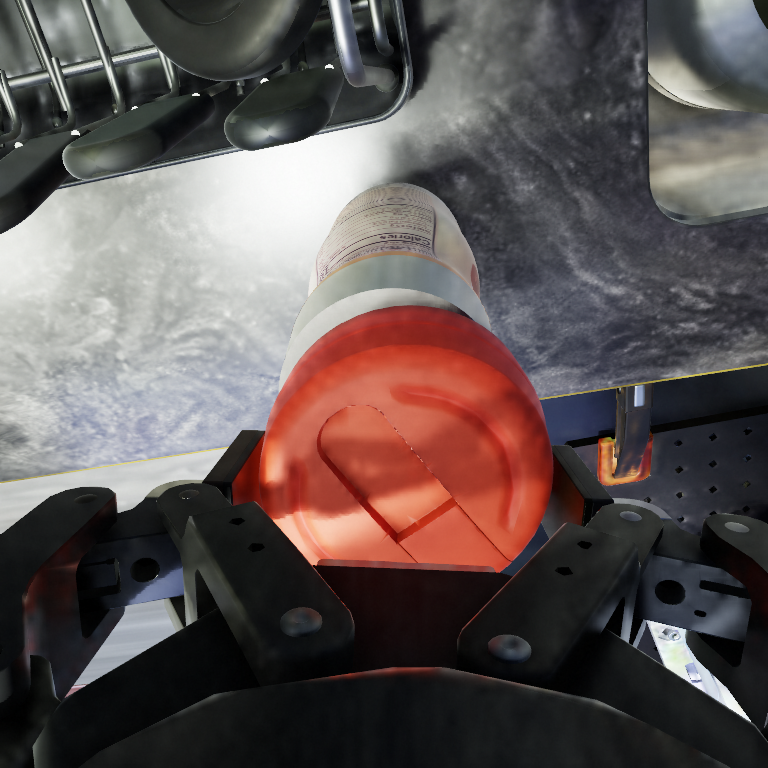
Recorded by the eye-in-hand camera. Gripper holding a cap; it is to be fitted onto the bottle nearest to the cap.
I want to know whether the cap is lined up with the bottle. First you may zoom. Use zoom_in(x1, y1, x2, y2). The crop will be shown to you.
zoom_in(230, 200, 680, 650)
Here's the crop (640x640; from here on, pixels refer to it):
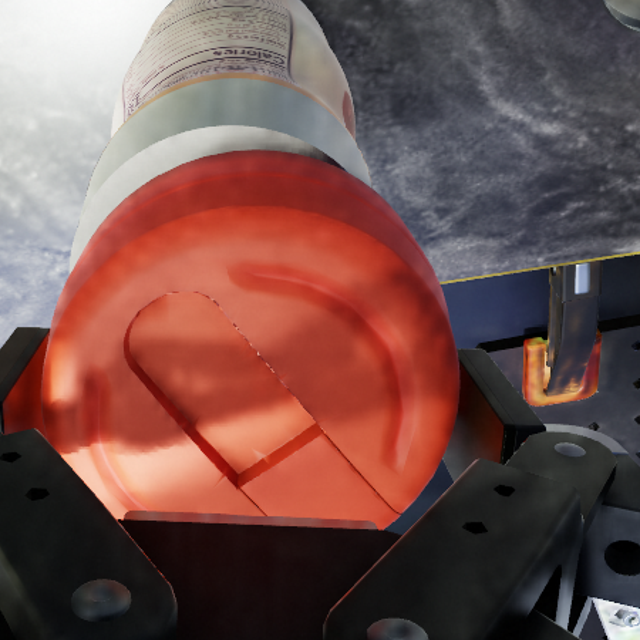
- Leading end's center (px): [246, 329]
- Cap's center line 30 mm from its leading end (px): [247, 411]
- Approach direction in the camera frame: [0.04, -0.45, 0.89]
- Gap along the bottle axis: 8.7 mm
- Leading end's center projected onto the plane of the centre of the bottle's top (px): [247, 307]
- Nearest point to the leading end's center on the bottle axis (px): [227, 303]
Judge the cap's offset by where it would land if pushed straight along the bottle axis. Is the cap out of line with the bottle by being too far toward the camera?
No
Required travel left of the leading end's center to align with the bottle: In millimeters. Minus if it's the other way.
4.1
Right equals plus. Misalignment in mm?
4.1 mm
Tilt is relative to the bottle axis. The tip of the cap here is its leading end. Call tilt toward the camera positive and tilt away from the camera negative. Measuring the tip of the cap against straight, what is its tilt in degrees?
-4°
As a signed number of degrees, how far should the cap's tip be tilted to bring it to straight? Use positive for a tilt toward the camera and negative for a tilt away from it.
+4°
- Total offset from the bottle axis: 7.1 mm
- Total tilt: 4°
